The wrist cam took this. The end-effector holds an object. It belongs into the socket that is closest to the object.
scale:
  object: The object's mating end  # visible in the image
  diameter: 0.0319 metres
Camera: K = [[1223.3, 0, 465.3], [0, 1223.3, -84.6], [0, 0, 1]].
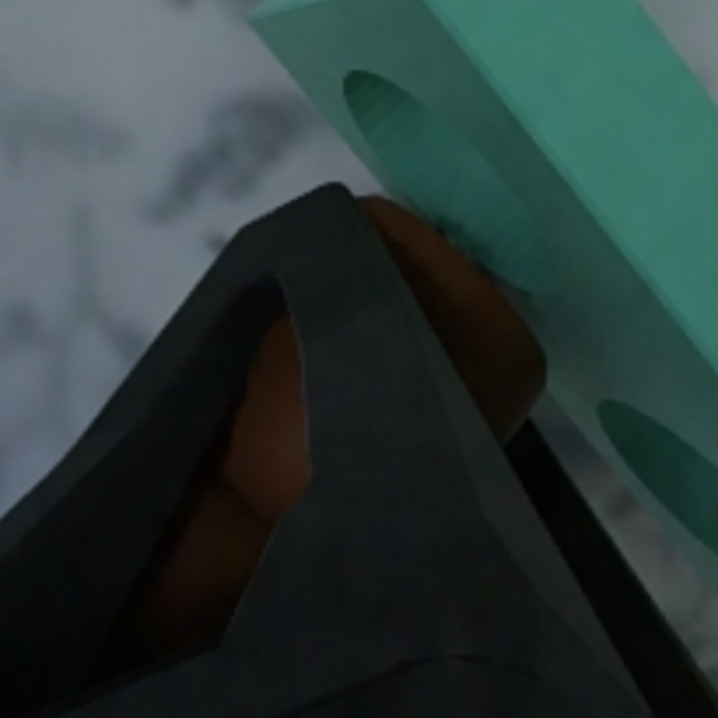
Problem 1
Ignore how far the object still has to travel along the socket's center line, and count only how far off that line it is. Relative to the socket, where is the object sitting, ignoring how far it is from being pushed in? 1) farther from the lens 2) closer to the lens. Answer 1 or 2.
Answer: 1

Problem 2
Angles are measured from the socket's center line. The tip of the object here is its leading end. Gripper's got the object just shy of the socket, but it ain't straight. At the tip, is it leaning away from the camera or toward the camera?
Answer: Toward

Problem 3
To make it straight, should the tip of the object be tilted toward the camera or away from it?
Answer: The tip should be tilted 2° away from the camera.

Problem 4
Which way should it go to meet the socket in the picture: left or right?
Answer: Left

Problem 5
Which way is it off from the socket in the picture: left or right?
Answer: Right
